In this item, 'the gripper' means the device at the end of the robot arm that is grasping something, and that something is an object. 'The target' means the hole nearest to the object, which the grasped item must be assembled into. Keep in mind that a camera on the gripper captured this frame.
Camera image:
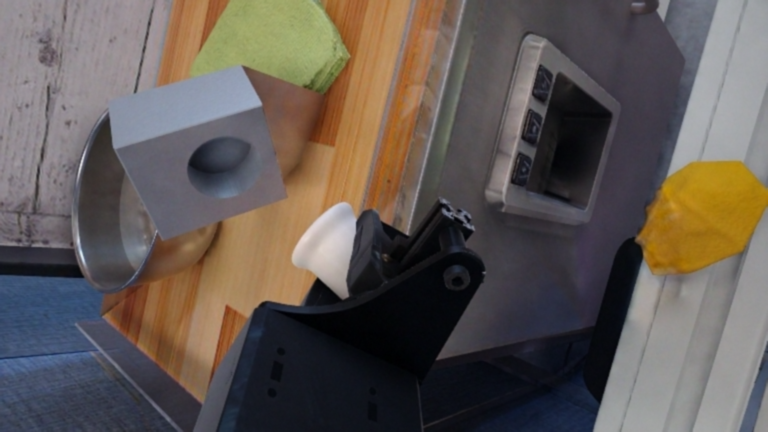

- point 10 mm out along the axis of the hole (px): [230, 181]
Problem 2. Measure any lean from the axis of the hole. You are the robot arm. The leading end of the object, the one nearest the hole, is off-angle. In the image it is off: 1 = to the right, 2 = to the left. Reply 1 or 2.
2
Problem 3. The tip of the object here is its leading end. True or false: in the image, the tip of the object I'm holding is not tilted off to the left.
False
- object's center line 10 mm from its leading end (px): [338, 249]
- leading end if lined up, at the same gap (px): [255, 248]
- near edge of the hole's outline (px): [211, 139]
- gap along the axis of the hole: 53.2 mm
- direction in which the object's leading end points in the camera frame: [-0.75, -0.64, 0.20]
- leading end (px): [319, 232]
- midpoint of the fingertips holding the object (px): [364, 265]
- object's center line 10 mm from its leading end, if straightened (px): [328, 249]
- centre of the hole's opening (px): [225, 168]
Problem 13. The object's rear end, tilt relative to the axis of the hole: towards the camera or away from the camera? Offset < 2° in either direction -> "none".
away
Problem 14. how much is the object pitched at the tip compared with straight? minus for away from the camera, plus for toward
+28°
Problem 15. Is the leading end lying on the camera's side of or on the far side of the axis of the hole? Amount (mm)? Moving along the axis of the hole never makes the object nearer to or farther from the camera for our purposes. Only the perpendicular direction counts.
far side, 5.5 mm
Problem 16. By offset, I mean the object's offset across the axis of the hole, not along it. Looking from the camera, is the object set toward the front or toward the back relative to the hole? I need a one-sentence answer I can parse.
It is set toward the back.
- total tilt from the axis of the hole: 35°
